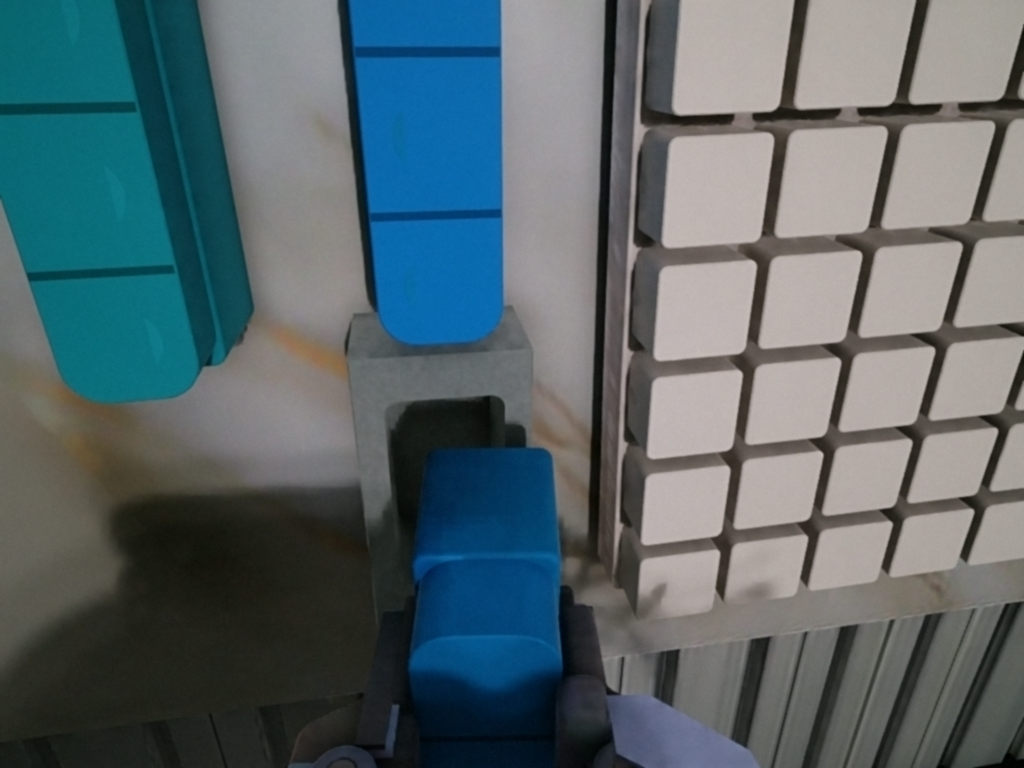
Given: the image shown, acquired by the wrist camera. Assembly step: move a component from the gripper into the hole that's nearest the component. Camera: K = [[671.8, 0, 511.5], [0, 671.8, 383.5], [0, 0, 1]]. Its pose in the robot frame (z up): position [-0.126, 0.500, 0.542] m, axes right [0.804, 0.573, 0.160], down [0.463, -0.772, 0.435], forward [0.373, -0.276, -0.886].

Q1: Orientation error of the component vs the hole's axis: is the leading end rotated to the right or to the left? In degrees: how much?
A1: Right, 9 degrees

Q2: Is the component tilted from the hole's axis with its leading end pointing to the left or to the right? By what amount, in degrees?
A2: Right, 9 degrees

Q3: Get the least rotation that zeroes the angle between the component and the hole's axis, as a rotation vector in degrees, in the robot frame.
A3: [-8, 5, 0]

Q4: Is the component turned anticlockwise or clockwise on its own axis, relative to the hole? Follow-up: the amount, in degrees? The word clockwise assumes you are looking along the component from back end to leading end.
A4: Anticlockwise, 1 degree

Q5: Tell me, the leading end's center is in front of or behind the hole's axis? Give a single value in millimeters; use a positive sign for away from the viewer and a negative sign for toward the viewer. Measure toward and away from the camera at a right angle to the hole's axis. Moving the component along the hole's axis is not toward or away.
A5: 2.7

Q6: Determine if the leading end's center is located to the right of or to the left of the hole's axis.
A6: Right

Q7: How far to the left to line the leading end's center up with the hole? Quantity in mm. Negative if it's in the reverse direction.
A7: 9.6

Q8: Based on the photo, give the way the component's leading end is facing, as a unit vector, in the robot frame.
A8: [0.08, 0.14, -0.99]

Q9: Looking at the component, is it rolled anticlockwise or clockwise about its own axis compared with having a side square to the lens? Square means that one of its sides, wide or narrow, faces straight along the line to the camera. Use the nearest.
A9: Anticlockwise

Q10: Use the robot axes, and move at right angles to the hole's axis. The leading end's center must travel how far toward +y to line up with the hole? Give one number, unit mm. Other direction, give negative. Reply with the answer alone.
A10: -4.4

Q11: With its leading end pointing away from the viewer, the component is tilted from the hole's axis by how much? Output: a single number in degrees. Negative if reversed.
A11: -3

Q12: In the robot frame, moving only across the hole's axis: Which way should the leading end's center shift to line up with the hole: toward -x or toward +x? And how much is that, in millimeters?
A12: -x, 9.0 mm
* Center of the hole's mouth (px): (449, 495)
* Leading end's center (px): (491, 542)
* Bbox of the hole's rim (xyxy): [382, 394, 505, 585]
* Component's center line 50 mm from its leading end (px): (488, 708)
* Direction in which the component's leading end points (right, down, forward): [-0.01, -0.50, 0.86]
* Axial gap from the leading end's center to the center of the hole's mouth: 21.5 mm
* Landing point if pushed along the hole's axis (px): (481, 497)
